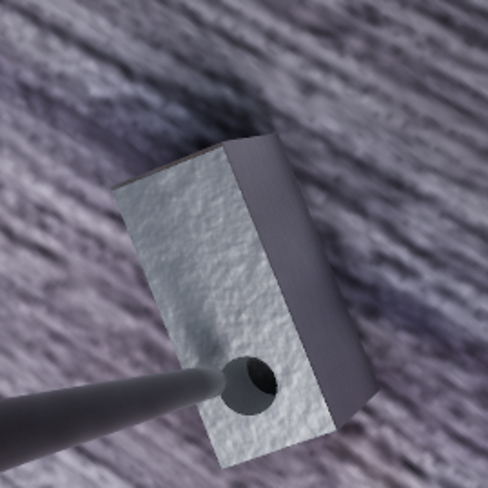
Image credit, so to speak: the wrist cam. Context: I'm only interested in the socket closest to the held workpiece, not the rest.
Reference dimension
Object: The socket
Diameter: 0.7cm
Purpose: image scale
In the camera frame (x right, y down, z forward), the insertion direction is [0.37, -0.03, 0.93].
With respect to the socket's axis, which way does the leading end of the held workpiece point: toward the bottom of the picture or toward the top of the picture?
down
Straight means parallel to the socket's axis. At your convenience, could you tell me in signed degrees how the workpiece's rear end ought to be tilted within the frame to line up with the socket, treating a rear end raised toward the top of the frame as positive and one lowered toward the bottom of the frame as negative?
-5°
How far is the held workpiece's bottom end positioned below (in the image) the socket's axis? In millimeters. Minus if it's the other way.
-1.1
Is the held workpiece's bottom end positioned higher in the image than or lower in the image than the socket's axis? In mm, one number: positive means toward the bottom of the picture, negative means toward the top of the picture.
-1.1
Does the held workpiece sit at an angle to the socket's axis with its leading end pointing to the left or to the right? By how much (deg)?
0 degrees
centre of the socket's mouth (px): [247, 385]
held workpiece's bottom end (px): [211, 381]
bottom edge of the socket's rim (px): [247, 415]
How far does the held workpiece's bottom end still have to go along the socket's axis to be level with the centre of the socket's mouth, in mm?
Hard to tell when looking along the axis: probably 0 to 10 mm. A side view would help.
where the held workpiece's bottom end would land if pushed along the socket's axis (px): [221, 375]
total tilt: 5 degrees
